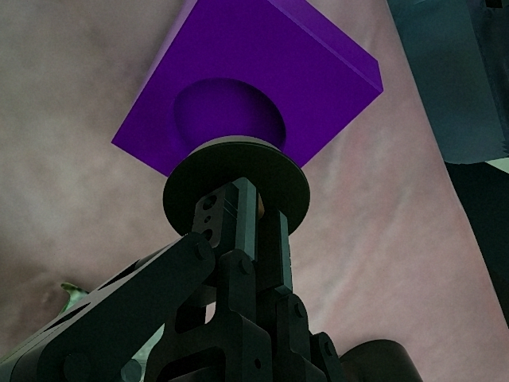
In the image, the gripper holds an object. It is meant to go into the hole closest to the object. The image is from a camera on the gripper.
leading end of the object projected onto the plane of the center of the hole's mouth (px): (248, 135)
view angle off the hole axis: 34.3°
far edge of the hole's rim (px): (213, 178)
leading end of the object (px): (236, 183)
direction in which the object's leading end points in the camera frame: [-0.07, -0.64, 0.77]
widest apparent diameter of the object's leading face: 116 px
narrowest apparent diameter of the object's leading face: 90 px
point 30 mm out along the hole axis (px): (213, 169)
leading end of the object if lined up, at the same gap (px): (209, 181)

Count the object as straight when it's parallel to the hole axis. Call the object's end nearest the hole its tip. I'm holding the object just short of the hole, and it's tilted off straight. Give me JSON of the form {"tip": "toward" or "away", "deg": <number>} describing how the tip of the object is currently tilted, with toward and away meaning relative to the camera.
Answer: {"tip": "away", "deg": 3.1}

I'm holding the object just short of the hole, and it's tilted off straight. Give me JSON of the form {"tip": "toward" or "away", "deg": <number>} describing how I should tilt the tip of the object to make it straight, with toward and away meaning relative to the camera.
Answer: {"tip": "toward", "deg": 3.1}
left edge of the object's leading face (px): (178, 173)
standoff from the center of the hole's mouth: 0.0386 m
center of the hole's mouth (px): (225, 134)

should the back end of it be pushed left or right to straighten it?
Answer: left
